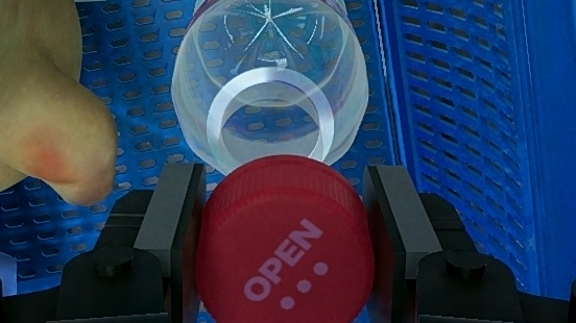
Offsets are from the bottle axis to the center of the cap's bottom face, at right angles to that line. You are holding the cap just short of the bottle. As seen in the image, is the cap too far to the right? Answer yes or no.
Yes
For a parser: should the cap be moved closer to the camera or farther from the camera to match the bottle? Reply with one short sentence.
It should be moved farther from the camera.
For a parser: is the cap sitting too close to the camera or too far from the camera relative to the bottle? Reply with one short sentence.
It is too close to the camera.
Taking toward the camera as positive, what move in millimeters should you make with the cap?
-5.3 mm
